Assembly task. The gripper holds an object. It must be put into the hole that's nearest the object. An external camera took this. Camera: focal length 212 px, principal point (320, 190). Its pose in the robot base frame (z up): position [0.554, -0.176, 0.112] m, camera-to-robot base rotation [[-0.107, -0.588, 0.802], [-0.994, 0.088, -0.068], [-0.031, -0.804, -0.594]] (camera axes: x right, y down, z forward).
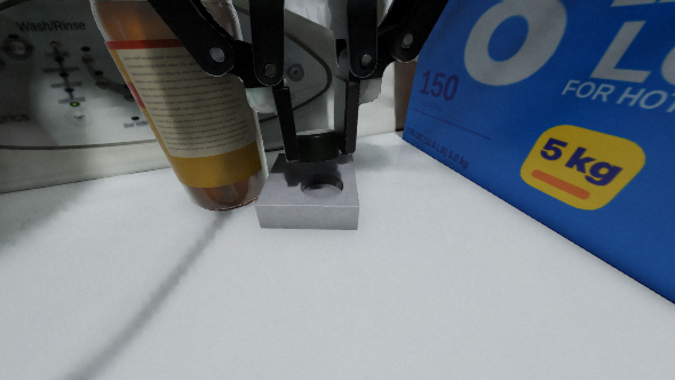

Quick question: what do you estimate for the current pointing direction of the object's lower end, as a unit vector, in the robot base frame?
[-0.27, -0.04, -0.96]
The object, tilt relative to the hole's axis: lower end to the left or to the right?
right
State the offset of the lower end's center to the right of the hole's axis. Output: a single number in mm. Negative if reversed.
-2.6
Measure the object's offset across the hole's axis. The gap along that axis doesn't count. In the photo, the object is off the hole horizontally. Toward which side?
The left side
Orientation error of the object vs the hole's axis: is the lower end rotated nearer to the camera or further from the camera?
nearer
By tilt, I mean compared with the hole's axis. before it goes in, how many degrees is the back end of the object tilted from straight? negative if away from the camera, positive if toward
-16°
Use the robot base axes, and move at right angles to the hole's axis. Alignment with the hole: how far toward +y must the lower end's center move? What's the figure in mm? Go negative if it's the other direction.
-2.7
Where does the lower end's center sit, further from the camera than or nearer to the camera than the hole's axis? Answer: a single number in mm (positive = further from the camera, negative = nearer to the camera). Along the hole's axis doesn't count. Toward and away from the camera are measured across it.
-1.1
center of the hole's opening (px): (321, 185)
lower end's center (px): (316, 157)
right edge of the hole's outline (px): (343, 184)
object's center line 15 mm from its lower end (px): (314, 132)
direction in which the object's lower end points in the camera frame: [0.10, 0.93, 0.35]
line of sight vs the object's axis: 78°
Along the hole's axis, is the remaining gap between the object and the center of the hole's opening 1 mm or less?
no
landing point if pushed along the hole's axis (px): (318, 186)
